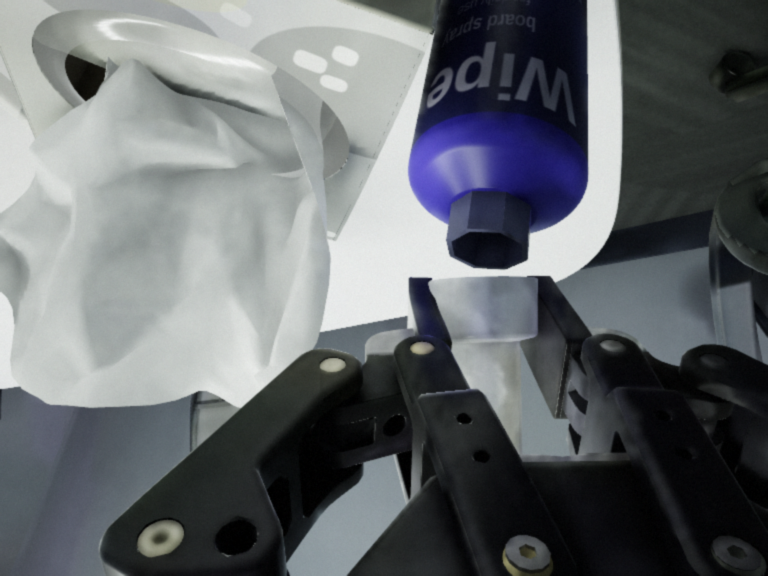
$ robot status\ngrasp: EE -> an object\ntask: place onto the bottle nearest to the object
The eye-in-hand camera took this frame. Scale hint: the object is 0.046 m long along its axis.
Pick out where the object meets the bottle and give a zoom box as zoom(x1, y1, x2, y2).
zoom(370, 200, 640, 470)
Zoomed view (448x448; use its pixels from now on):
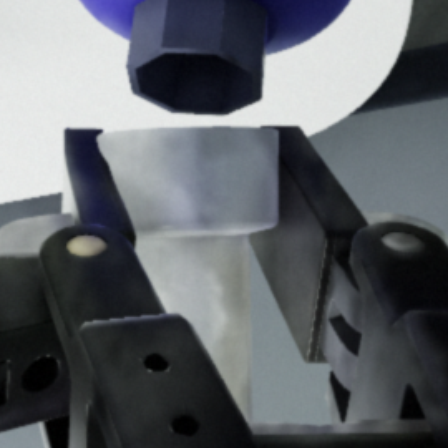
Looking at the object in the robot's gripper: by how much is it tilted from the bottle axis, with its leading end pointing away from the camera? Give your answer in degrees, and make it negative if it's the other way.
-23
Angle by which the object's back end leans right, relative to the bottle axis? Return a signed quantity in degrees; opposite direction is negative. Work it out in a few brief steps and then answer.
Leading end at (186, 132)
20 mm back along its center line: (189, 258)
If it were straight, that would be at (172, 250)
The difference has a component of 18.6 px right
At about 6.54 px/mm, that's 18.6 / 6.54 = 2.8 mm
Its back end leans asin(2.8 / 20) = 8° that way, so its leading end points left
Answer: 8
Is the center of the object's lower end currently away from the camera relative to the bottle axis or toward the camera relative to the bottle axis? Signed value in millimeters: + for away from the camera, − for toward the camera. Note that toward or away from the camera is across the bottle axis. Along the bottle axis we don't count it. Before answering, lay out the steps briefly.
Leading end at (186, 132), bottle at (194, 83)
Gap along the axis ≈ 9.4 mm
Pushed straight on, it lands at (192, 81)
Its miss has a component of 1.4 px toward the camera
Scale that way ≈ 3.02 px/mm
Offset = 1.4 / 3.02 = 0.5 mm
Answer: -0.5
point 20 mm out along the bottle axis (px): (181, 195)
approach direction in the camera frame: [0.17, -0.89, 0.42]
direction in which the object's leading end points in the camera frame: [-0.02, -1.00, 0.05]
